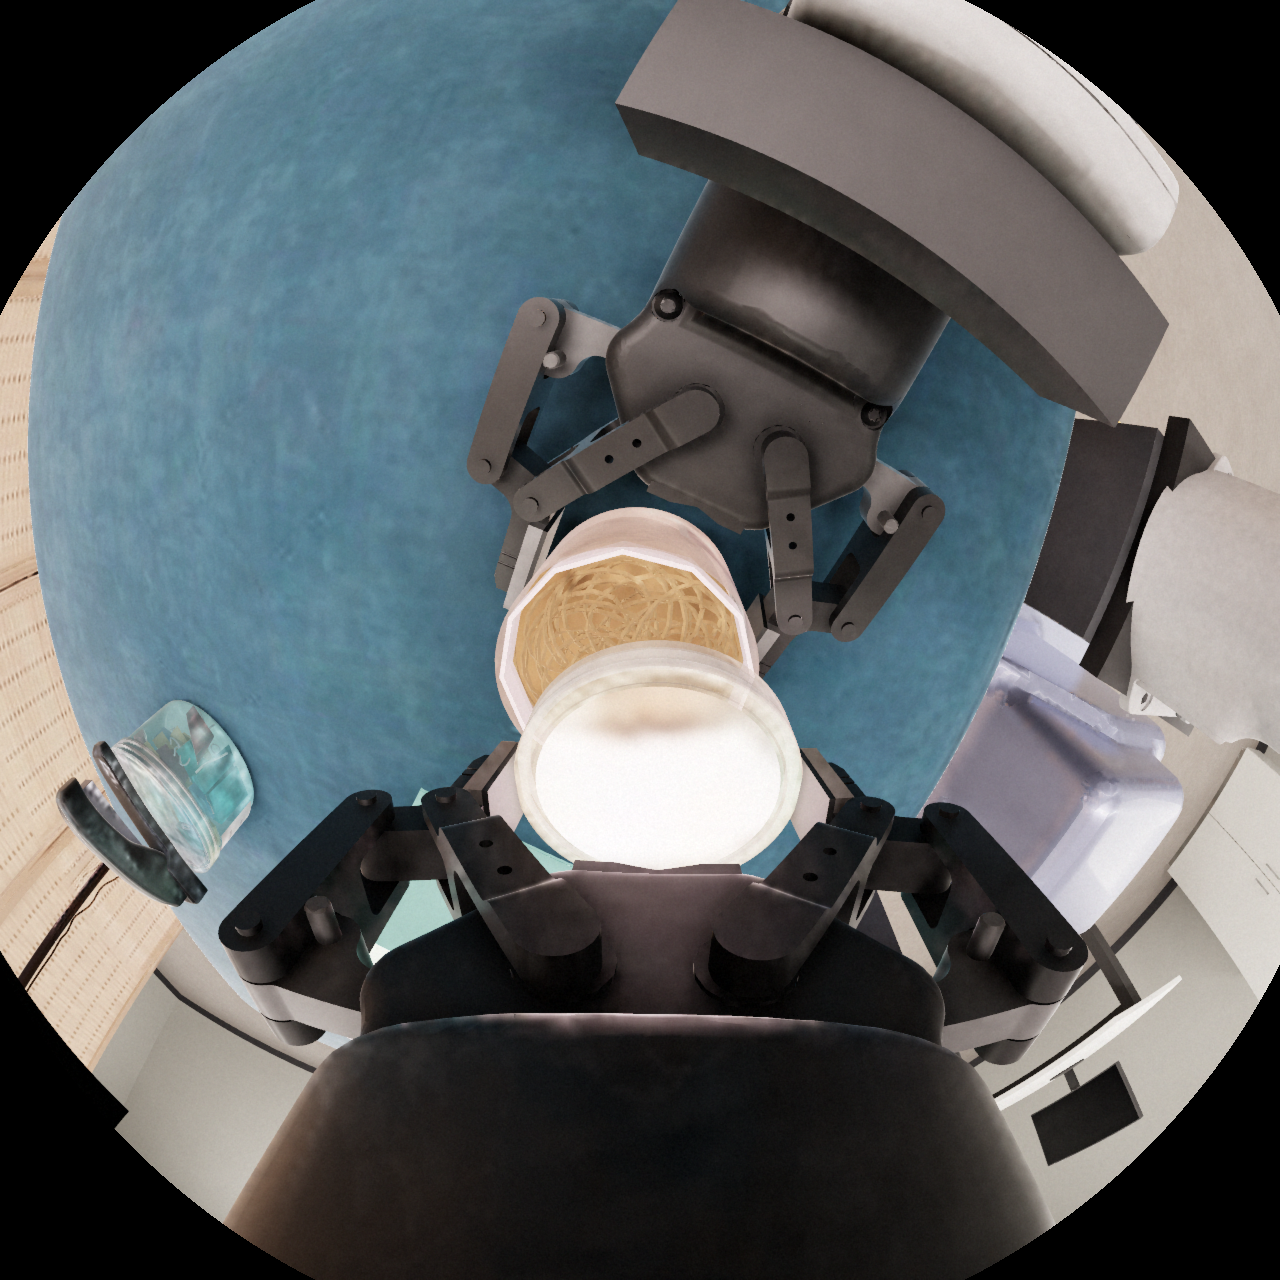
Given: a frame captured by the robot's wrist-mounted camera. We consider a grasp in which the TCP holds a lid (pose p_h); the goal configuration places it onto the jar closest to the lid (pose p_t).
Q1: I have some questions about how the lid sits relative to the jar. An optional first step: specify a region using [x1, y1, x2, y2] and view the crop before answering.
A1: [460, 420, 980, 940]
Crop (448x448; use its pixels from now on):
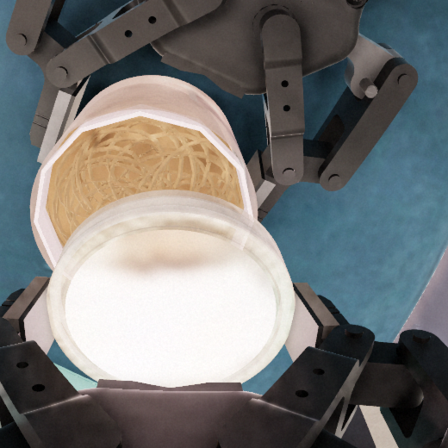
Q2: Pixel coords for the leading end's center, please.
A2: (170, 296)
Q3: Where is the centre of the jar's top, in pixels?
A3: (139, 222)
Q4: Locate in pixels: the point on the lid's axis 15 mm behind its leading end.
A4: (170, 324)
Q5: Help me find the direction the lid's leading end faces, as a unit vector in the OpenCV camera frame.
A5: [0.04, -0.40, 0.92]
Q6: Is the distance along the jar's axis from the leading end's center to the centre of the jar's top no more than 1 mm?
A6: No
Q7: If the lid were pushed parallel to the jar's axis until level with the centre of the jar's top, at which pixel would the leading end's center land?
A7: (170, 286)
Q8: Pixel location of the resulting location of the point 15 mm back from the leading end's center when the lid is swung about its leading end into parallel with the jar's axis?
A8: (171, 324)
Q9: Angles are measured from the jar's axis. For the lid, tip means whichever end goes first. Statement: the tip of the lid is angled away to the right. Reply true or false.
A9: true
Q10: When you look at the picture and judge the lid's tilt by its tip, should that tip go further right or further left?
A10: The tip should go further left.
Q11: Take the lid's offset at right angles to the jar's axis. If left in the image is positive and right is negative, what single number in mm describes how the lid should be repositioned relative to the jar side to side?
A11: +11.5 mm
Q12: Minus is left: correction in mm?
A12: -11.5 mm
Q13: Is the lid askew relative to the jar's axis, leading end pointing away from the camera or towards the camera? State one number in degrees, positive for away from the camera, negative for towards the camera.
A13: 0
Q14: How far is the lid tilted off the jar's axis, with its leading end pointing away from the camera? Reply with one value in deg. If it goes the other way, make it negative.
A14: 0
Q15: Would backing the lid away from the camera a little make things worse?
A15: Yes
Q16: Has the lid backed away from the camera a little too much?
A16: Yes
